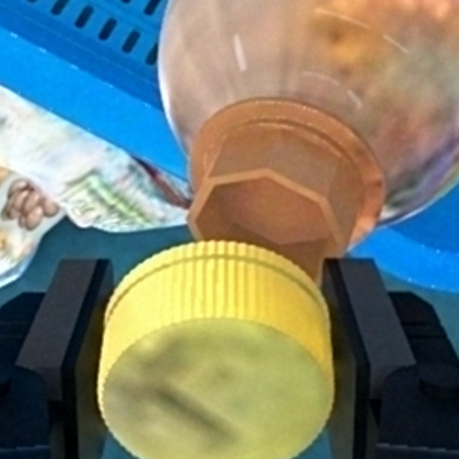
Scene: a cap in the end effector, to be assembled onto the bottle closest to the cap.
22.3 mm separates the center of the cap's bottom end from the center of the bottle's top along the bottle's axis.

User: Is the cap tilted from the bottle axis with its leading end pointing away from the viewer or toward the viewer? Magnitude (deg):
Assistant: away, 9 degrees

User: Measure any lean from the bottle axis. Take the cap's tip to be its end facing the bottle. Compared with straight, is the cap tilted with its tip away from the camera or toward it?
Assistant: It's tilted with its tip away from the camera.

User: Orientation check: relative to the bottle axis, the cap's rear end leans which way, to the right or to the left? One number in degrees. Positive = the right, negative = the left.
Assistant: 14

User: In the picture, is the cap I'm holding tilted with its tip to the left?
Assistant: Yes

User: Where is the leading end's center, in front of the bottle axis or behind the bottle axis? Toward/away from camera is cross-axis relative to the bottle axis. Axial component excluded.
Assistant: in front

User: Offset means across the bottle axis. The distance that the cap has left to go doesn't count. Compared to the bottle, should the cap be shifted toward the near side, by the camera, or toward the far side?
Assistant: Toward the far side, 1.4 mm.

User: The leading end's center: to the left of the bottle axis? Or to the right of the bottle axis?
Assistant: left

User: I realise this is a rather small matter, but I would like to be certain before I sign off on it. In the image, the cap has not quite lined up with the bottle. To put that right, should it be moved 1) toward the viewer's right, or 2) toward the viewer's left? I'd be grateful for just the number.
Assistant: 1

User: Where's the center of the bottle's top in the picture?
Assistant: (264, 234)

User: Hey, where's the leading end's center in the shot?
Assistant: (217, 330)

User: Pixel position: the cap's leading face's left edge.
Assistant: (106, 307)

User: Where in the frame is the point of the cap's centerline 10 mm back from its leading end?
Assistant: (217, 382)

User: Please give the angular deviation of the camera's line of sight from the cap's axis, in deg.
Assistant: 41 degrees

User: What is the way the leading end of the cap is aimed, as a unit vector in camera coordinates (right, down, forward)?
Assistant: [-0.01, -0.58, 0.82]

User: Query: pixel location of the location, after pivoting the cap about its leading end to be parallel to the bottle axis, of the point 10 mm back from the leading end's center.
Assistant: (196, 385)

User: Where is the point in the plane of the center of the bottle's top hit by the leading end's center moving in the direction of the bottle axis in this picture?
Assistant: (257, 224)

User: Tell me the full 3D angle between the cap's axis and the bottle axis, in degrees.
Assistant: 17 degrees
